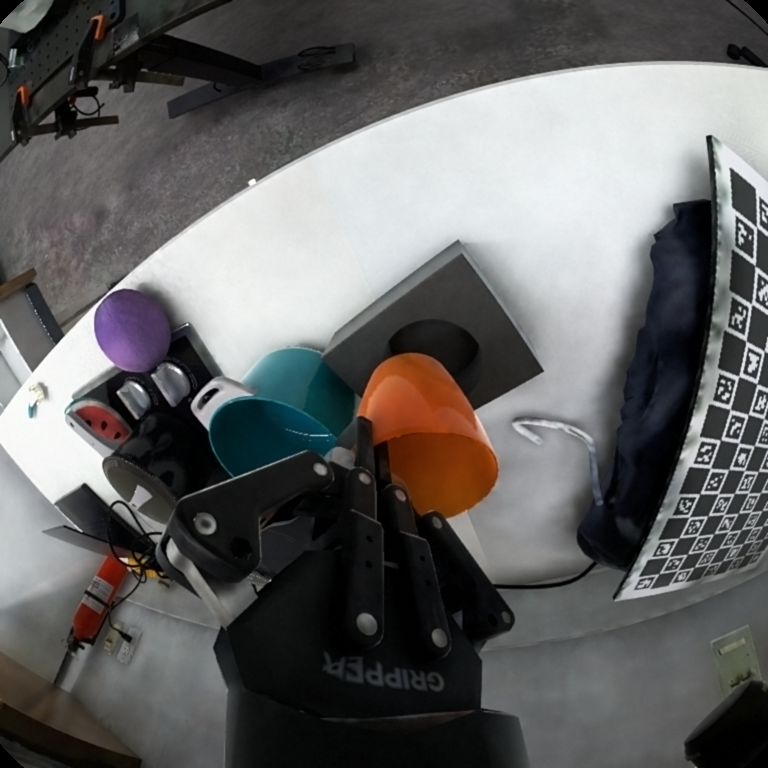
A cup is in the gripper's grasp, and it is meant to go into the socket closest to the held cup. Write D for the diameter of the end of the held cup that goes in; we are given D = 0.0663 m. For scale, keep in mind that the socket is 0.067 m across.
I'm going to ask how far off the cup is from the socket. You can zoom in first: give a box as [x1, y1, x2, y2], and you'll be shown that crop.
[300, 200, 610, 510]
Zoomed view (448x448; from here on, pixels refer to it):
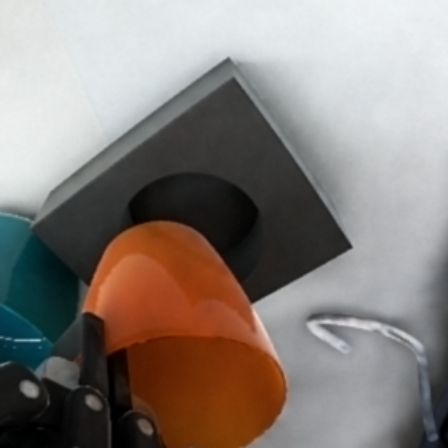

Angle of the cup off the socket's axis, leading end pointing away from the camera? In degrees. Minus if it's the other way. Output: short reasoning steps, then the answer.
If it were straight, the cup would be seen about 35° from end-on
It's seen about 39° from end-on
Its tail end leans 39 - 35 = 4° further from the camera, so its leading end points nearer to the camera
Final answer: -4

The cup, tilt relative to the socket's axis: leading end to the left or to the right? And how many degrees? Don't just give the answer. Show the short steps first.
Leading end at (157, 267)
50 mm back along its center line: (169, 351)
If it were straight, that would be at (146, 344)
The difference has a component of 23.1 px to the right
At about 2.67 px/mm, that's 23.1 / 2.67 = 8.7 mm
Its tail end leans asin(8.7 / 50) = 10° that way, so its leading end points to the left
Final answer: left, 10 degrees

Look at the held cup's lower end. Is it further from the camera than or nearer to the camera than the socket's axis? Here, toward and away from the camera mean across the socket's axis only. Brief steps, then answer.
Leading end at (157, 267), socket at (191, 239)
Gap along the axis ≈ 11.7 mm
Pushed straight in, it lands at (159, 253)
Its miss has a component of 17.1 px further from the camera
Scale that way ≈ 1.83 px/mm
Offset = 17.1 / 1.83 = 9.3 mm
Final answer: further

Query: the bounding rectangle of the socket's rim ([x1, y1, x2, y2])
[119, 172, 265, 297]

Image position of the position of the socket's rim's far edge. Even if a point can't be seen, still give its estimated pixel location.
(184, 297)

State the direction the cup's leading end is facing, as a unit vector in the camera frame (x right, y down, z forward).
[-0.03, -0.62, 0.78]
